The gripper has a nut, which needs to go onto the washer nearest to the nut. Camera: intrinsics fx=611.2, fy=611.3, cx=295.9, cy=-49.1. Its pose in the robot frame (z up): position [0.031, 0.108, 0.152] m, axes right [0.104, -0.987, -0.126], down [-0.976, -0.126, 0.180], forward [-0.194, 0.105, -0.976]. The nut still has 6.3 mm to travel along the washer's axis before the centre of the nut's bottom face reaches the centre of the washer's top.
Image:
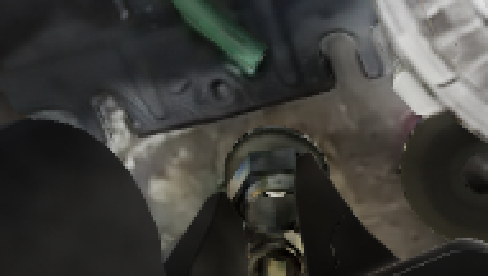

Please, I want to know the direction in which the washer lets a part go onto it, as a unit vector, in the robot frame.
[0.00, 0.00, -1.00]

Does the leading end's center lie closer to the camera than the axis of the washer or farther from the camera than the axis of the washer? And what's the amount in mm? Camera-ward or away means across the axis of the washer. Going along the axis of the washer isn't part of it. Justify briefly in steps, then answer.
Leading end at (273, 179), washer at (276, 178)
Gap along the axis ≈ 6.3 mm
Pushed straight on, it lands at (277, 167)
Its miss has a component of 11.4 px closer to the camera
Scale that way ≈ 3.34 px/mm
Offset = 11.4 / 3.34 = 3.4 mm
Final answer: Closer, 3.4 mm

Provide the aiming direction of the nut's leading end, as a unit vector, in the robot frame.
[0.22, 0.24, -0.94]

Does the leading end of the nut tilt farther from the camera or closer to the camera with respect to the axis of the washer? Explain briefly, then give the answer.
Leading end at (273, 179)
10 mm back along its center line: (275, 210)
If it were straight, that would be at (266, 202)
The difference has a component of 6.6 px farther from the camera
At about 3.65 px/mm, that's 6.6 / 3.65 = 1.8 mm
Its back end leans asin(1.8 / 10) = 10° that way, so its leading end points closer to the camera
Final answer: Closer

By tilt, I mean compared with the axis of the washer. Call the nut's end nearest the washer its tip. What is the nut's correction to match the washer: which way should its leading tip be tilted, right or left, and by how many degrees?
Right, 16 degrees

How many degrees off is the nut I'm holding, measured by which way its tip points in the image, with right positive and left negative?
-16°
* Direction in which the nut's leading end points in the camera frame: [-0.10, -0.42, 0.90]
